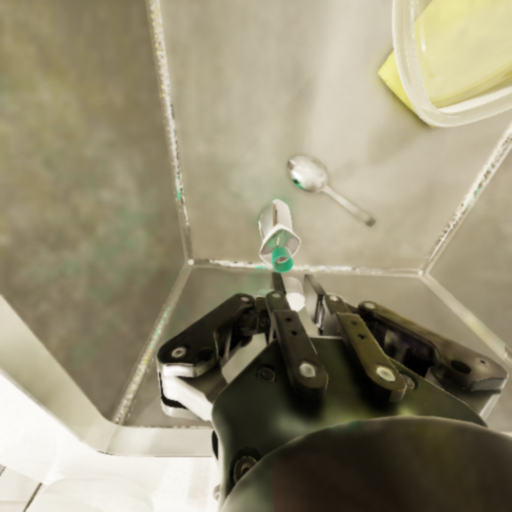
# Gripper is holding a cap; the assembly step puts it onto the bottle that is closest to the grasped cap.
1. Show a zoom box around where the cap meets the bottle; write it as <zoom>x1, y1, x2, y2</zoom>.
<zoom>240, 220, 340, 320</zoom>
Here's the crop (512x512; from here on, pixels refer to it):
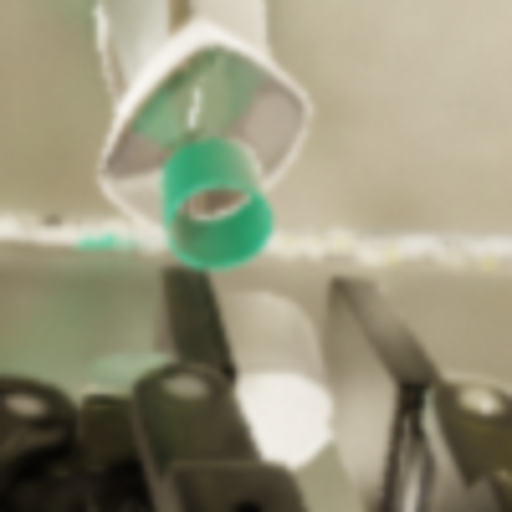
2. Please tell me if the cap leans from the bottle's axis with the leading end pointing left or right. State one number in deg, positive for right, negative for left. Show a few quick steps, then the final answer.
Leading end at (243, 345)
10 mm back along its center line: (253, 388)
If it were straight, that would be at (251, 388)
The difference has a component of 1.6 px right
At about 6.35 px/mm, that's 1.6 / 6.35 = 0.3 mm
Its back end leans asin(0.3 / 10) = 2° that way, so its leading end points left
=> -2
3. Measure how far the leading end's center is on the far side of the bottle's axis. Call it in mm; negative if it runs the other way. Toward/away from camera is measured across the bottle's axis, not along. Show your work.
Leading end at (243, 345), bottle at (218, 227)
Gap along the axis ≈ 29.5 mm
Pushed straight on, it lands at (222, 239)
Its miss has a component of 13.4 px farther from the camera
Scale that way ≈ 4.24 px/mm
Offset = 13.4 / 4.24 = 3.2 mm
=> 3.2
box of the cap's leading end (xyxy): [174, 291, 313, 396]
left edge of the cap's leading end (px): (174, 359)
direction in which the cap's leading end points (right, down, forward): [-0.03, -0.56, 0.83]
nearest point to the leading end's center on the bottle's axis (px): (239, 332)
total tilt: 2 degrees
